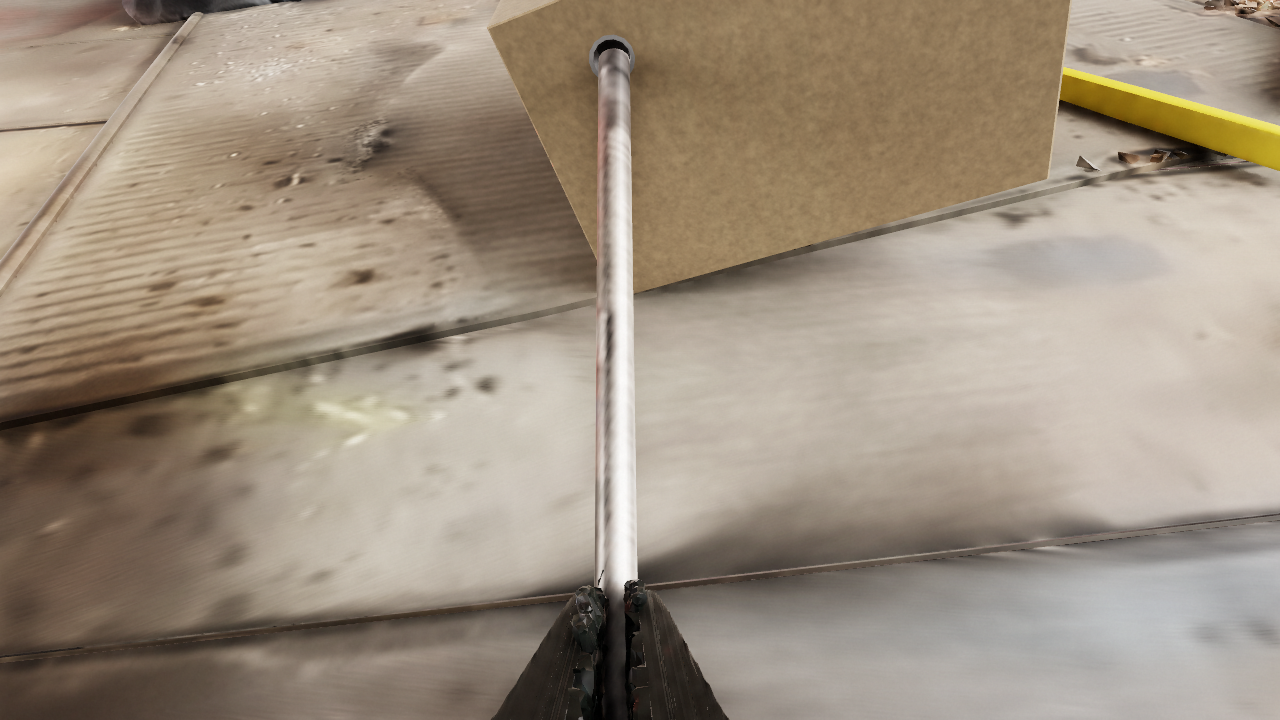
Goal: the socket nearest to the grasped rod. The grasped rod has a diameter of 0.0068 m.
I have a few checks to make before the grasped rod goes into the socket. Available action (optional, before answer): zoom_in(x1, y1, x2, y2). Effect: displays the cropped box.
zoom_in(530, 0, 710, 180)
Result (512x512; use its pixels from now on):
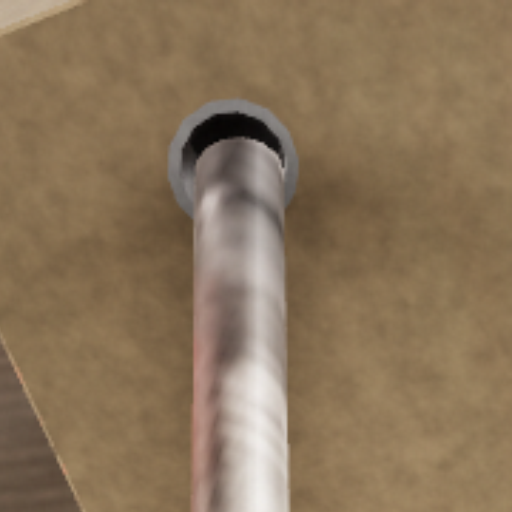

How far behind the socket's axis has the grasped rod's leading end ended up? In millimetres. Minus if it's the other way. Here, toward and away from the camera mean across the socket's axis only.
0

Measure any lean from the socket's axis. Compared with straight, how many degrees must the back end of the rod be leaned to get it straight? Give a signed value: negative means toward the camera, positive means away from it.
-25°

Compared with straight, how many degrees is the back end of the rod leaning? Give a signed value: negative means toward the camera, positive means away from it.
+25°

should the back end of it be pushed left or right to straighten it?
left

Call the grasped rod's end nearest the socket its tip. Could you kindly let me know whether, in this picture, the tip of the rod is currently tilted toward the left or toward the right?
The tip is tilted toward the left.
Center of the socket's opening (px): (233, 168)
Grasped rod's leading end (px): (239, 173)
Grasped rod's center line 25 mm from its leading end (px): (240, 443)
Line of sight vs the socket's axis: 19°
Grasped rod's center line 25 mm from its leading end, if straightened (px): (232, 309)
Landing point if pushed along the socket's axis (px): (239, 163)
